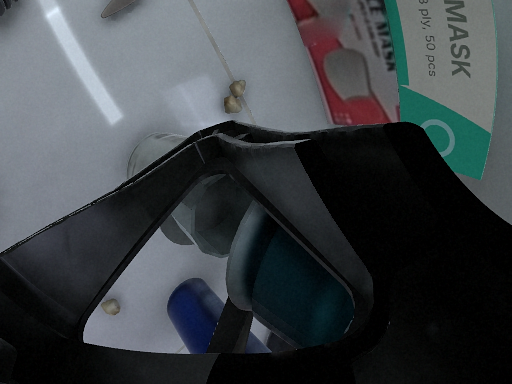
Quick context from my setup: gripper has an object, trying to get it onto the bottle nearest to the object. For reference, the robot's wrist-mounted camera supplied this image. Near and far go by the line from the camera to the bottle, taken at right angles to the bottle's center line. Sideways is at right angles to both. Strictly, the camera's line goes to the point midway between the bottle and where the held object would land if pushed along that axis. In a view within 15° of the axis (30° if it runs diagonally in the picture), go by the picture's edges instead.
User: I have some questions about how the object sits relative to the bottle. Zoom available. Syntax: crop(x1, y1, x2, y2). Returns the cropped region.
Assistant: crop(150, 100, 390, 340)
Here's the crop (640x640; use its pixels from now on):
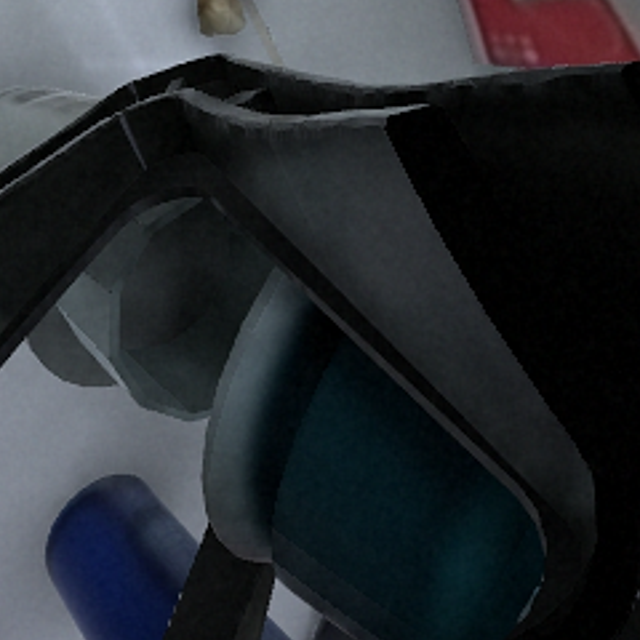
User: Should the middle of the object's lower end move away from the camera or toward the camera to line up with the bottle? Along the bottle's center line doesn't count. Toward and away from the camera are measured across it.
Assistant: Away
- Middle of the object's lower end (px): (375,367)
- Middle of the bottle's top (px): (224,309)
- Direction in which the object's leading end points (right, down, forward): [-0.62, -0.26, 0.74]
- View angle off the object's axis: 55°
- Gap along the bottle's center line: 24.6 mm
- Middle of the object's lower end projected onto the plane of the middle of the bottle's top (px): (227,283)
